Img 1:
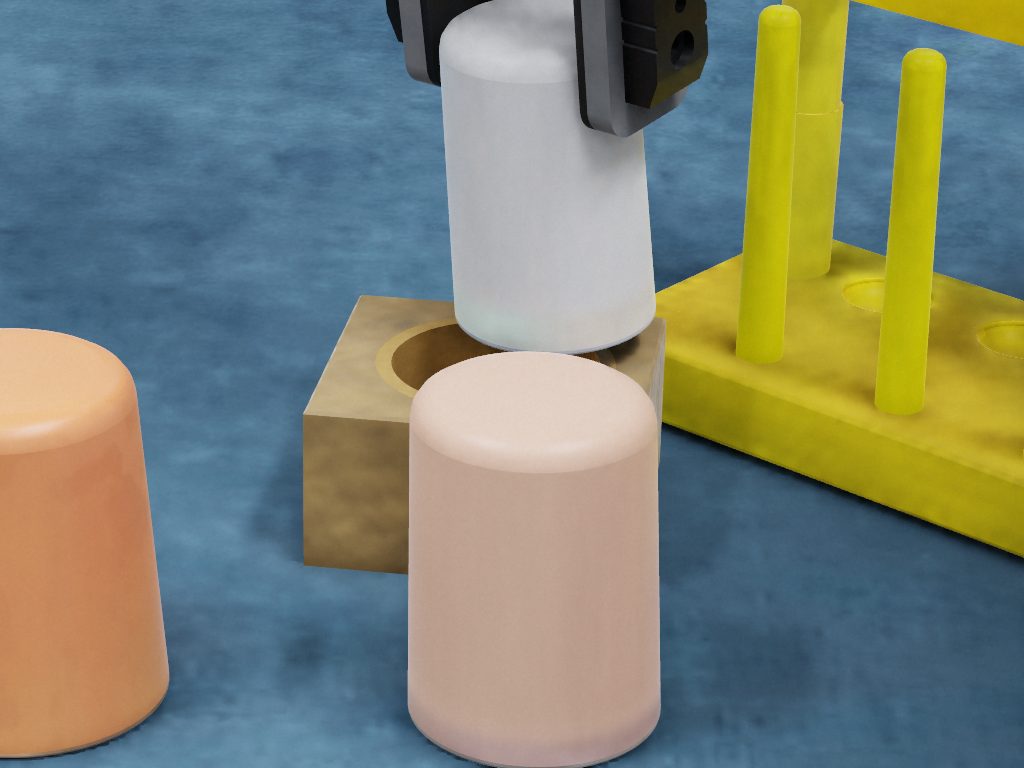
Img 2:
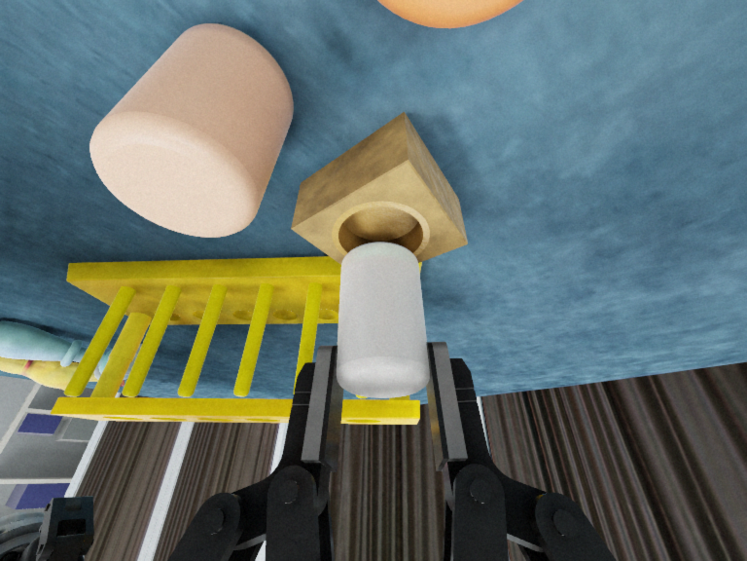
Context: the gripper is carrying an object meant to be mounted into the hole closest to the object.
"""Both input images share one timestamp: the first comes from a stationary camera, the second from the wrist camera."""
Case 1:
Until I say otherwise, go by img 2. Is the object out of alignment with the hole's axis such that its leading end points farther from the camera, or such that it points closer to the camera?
farther
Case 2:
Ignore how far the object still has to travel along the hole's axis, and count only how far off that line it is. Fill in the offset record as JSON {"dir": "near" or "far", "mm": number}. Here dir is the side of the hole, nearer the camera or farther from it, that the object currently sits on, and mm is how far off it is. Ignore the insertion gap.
{"dir": "far", "mm": 15.0}
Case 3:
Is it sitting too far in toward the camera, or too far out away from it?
Too far out away from it
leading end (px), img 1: [555, 311]
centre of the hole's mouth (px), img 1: [495, 362]
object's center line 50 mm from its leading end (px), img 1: [547, 49]
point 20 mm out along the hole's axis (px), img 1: [498, 257]
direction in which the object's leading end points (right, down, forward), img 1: [0.03, 0.89, 0.46]
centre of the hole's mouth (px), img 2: [380, 238]
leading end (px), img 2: [379, 268]
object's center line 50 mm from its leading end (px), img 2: [380, 374]
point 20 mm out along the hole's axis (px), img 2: [380, 276]
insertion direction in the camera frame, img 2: [0.01, -0.84, 0.54]
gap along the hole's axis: 0.55 cm
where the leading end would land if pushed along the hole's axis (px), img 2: [379, 258]
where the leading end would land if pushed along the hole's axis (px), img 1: [554, 339]
